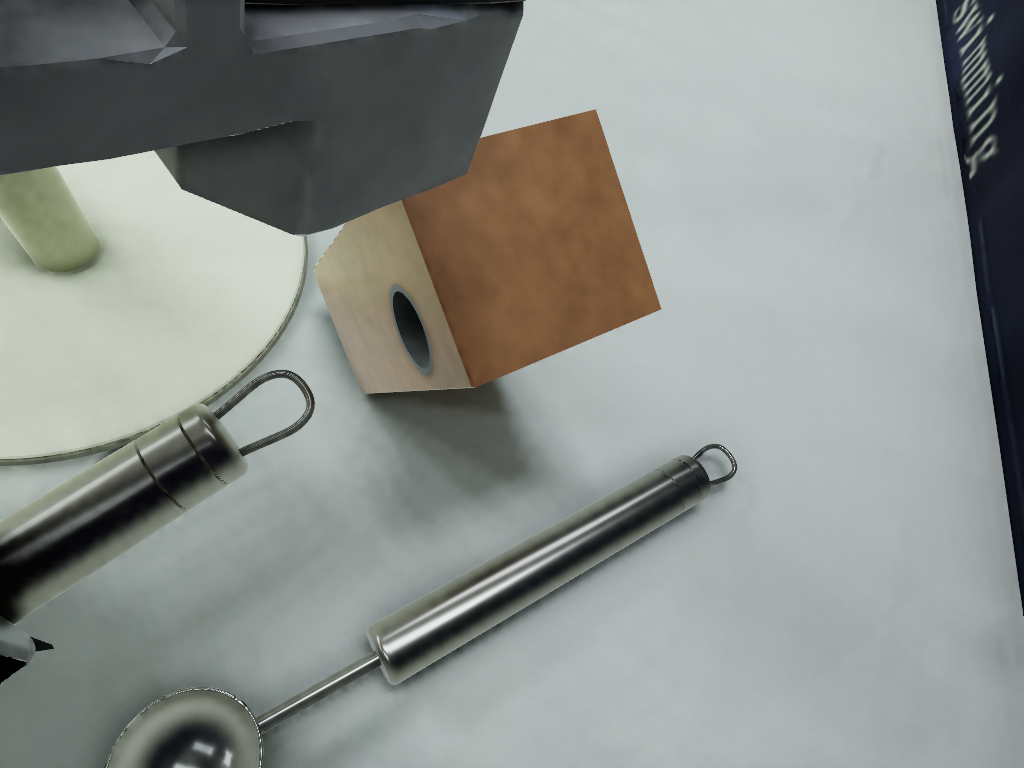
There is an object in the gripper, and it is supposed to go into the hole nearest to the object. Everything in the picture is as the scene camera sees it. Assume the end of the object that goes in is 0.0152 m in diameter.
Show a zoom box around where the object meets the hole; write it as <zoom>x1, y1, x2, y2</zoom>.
<zoom>0, 50, 600, 650</zoom>
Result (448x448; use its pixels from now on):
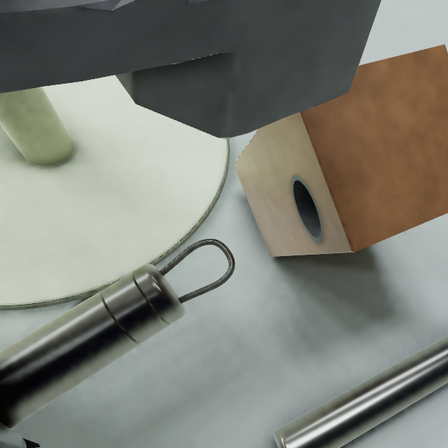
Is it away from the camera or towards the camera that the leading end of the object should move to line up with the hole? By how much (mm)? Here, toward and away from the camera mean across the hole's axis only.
3.4 mm away
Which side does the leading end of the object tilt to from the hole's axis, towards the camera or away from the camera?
towards
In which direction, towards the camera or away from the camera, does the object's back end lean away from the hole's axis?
away
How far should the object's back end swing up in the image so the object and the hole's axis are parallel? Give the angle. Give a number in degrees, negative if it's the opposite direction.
12
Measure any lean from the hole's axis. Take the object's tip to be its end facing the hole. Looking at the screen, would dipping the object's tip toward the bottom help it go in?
Yes
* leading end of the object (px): (229, 250)
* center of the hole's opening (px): (306, 209)
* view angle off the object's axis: 88°
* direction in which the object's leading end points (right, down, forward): [0.78, -0.55, 0.29]
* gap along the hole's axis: 23.4 mm
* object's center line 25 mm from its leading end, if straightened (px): (124, 289)
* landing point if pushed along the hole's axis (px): (314, 218)
